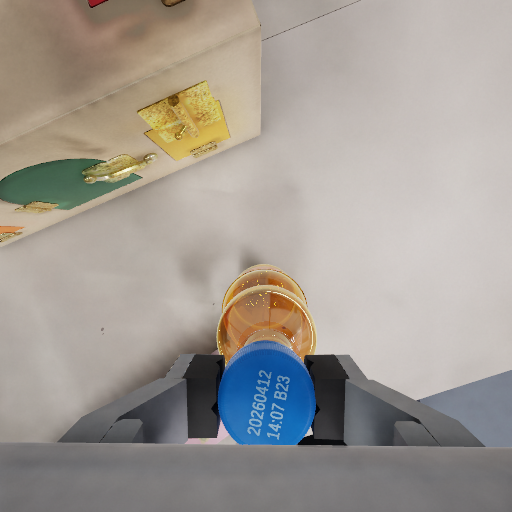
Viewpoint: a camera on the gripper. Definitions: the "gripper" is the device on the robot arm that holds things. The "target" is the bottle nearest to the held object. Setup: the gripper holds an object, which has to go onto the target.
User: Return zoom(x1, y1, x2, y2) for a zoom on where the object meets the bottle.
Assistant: zoom(140, 250, 340, 450)
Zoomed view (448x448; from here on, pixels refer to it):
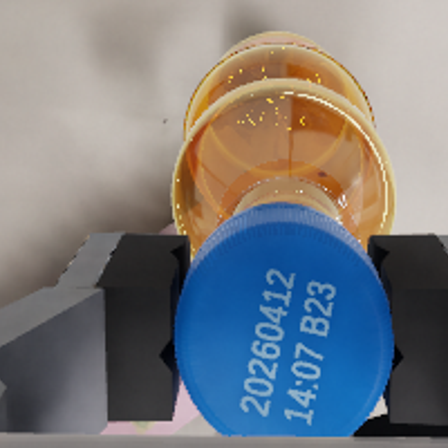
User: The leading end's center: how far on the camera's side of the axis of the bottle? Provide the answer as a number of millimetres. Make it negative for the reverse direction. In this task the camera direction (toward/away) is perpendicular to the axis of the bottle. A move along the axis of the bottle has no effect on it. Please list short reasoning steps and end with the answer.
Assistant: Leading end at (281, 299), bottle at (287, 258)
Gap along the axis ≈ 32.0 mm
Pushed straight on, it lands at (277, 205)
Its miss has a component of 53.6 px towards the camera
Scale that way ≈ 4.69 px/mm
Offset = 53.6 / 4.69 = 11.4 mm
=> 11.4
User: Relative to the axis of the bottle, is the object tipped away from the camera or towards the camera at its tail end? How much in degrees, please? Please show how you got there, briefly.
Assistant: If it were straight, the object would be seen about 32° from end-on
It's seen about 19° from end-on
Its tail end leans 32 - 19 = 13° towards the camera, so its leading end points away from the camera
=> towards, 13°
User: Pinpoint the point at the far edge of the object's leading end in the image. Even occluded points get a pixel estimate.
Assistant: (287, 402)
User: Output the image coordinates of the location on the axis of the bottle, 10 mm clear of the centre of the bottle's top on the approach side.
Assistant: (289, 286)
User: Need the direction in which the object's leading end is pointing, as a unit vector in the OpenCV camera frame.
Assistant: [0.03, 0.13, 0.99]
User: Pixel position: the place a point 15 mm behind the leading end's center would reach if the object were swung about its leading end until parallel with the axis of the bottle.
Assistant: (284, 374)
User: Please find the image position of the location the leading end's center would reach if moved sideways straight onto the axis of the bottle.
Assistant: (294, 371)
